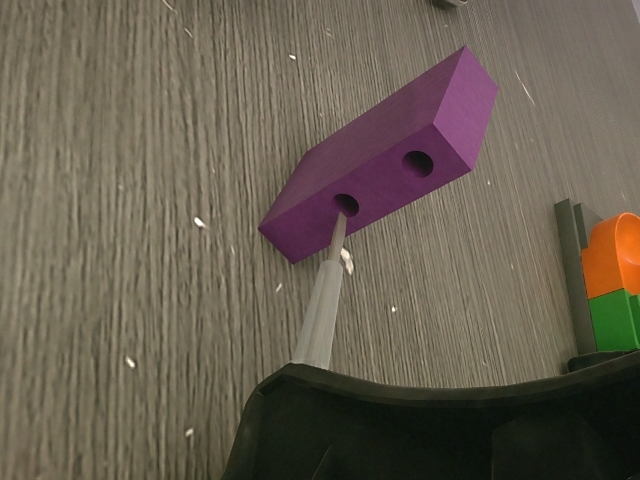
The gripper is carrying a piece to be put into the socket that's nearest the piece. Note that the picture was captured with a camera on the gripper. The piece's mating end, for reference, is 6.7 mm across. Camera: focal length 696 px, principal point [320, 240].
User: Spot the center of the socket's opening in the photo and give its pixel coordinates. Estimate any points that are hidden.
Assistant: [345, 205]
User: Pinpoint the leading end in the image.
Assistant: [343, 215]
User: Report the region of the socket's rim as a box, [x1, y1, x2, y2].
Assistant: [331, 193, 359, 217]
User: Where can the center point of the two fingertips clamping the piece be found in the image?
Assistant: [331, 385]
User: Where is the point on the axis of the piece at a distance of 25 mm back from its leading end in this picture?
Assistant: [330, 272]
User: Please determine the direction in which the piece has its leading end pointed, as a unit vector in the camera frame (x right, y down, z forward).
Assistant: [0.16, -0.63, 0.76]
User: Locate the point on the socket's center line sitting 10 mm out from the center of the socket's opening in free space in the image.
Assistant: [334, 226]
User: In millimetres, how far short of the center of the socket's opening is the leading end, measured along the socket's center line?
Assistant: 2.1 mm
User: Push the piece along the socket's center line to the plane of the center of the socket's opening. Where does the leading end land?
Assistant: [345, 210]
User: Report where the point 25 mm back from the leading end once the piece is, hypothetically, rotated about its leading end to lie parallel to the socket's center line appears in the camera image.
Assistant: [314, 272]
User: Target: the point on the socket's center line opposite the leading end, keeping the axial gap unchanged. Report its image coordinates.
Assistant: [342, 209]
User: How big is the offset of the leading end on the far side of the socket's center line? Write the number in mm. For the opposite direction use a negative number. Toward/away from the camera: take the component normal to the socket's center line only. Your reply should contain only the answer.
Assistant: 1.8
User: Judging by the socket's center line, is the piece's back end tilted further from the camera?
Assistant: no
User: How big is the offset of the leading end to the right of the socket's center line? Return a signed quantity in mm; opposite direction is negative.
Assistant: 0.8
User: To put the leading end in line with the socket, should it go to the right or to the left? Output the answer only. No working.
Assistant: left
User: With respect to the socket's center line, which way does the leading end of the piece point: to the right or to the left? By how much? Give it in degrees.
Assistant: 9 degrees left
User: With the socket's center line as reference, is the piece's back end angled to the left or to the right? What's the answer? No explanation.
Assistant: right
